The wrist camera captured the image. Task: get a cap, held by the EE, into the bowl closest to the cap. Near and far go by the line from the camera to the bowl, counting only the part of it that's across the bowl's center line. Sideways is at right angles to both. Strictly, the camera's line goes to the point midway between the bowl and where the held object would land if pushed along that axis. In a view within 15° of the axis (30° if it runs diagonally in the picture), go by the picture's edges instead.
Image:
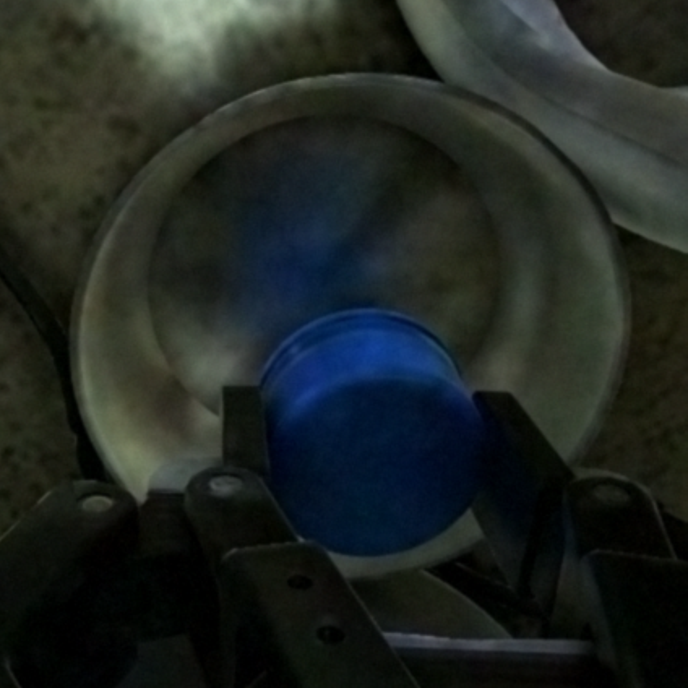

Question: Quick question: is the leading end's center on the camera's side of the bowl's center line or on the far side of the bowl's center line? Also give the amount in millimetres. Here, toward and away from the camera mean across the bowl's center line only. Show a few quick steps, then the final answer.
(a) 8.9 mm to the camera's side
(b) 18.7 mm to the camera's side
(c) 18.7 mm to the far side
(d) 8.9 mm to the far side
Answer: Leading end at [356, 403], bowl at [343, 363]
Gap along the axis ≈ 1.8 mm
Pushed straight in, it lands at [354, 399]
Its miss has a component of 38.7 px away from the camera
Scale that way ≈ 4.36 px/mm
Offset = 38.7 / 4.36 = 8.9 mm
Final answer: d
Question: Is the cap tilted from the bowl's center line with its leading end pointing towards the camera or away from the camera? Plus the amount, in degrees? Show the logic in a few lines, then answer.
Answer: Leading end at [356, 403]
20 mm back along its center line: [370, 454]
If it were straight, that would be at [371, 454]
The difference has a component of 0.1 px away from the camera
At about 4.68 px/mm, that's 0.1 / 4.68 = 0.0 mm
Its back end leans asin(0.0 / 20) = 0° that way
Final answer: 0°
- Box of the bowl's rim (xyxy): [79, 85, 621, 577]
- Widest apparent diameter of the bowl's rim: 550 px
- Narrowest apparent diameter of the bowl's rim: 486 px
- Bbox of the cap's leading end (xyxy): [253, 308, 461, 490]
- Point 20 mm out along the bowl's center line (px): [357, 409]
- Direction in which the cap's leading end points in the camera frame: [0.06, -0.43, 0.90]
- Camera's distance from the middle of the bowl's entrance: 17.9 cm
